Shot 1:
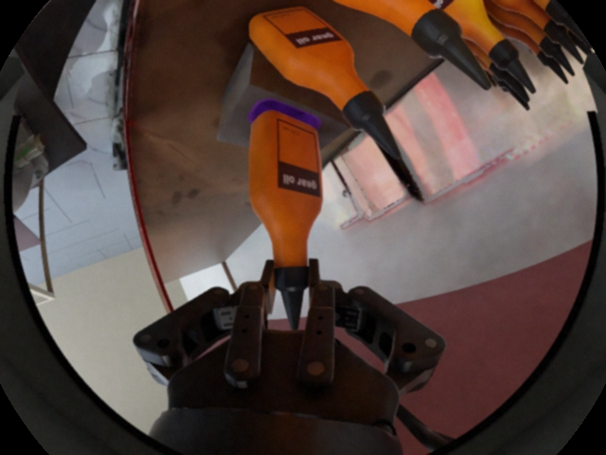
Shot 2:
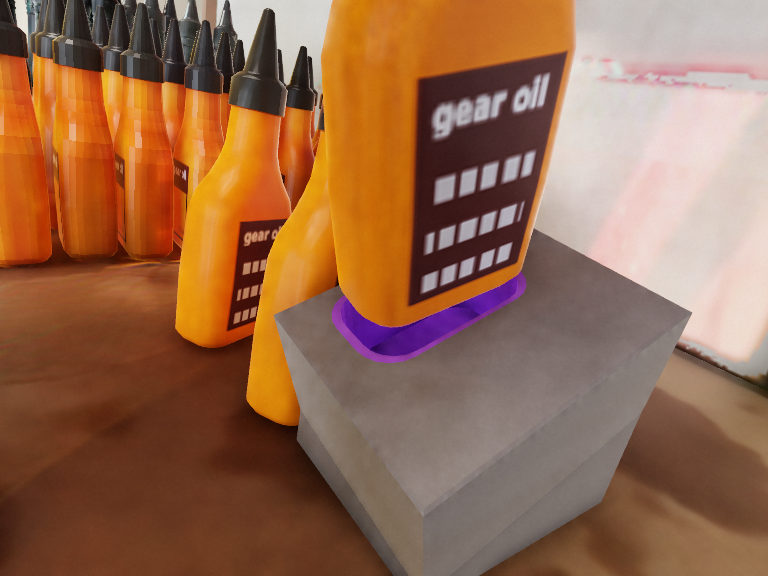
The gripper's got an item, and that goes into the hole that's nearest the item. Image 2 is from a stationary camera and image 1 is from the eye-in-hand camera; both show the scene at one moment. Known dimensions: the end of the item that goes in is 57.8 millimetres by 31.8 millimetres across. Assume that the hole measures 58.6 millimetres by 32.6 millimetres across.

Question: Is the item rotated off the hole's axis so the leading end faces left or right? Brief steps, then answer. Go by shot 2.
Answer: Leading end at (431, 279)
50 mm back along its center line: (445, 120)
If it were straight, that would be at (434, 118)
The difference has a component of 11.7 px right
At about 4.17 px/mm, that's 11.7 / 4.17 = 2.8 mm
Its back end leans asin(2.8 / 50) = 3° that way, so its leading end points left
So: left
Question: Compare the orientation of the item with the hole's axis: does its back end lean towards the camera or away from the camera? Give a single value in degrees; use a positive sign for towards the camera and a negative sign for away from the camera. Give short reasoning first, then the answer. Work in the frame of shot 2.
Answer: Leading end at (431, 279)
50 mm back along its center line: (445, 120)
If it were straight, that would be at (434, 118)
The difference has a component of 1.7 px towards the camera
At about 1.46 px/mm, that's 1.7 / 1.46 = 1.2 mm
Its back end leans asin(1.2 / 50) = 1° that way, so its leading end points away from the camera
So: 1
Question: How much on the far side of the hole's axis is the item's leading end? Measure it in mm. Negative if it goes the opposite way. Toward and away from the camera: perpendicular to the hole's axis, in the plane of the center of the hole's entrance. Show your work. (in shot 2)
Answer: Shot 2: leading end at (431, 279), hole at (431, 295)
Shot 1: leading end at (285, 126), hole at (285, 120)
Let g be the gap along the axis, d the offset away from shot 2's camera, and s the offset to the right in shot 2
s ≈ 0.1 mm
In shot 2 it looks 4.9 mm out along the axis: 0.76 g + 0.65 d = 4.9
In shot 1 it looks -0.4 mm across the axis (right is positive): 0.95 d + 0.3 s = -0.4
Solving: g = 6.8 mm, d = -0.5 mm
So: -0.5
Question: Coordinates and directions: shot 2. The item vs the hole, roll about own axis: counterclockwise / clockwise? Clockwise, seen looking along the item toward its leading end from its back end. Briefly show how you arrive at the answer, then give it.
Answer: Across its leading end, its midline runs from (355, 309) to (497, 254)
Matched to the hole, that would run from (359, 313) to (493, 251)
So it's rolled about 4° clockwise
So: clockwise
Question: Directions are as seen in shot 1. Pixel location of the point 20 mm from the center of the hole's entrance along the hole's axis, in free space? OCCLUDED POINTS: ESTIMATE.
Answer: (286, 138)
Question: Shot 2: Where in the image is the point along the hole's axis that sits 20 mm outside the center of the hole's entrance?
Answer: (431, 243)
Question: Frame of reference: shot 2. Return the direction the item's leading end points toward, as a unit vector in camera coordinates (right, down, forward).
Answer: [0.00, 0.75, 0.66]
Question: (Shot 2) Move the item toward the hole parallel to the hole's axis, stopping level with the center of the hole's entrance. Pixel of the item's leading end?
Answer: (431, 296)
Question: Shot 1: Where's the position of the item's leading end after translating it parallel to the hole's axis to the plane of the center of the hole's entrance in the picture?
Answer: (284, 120)
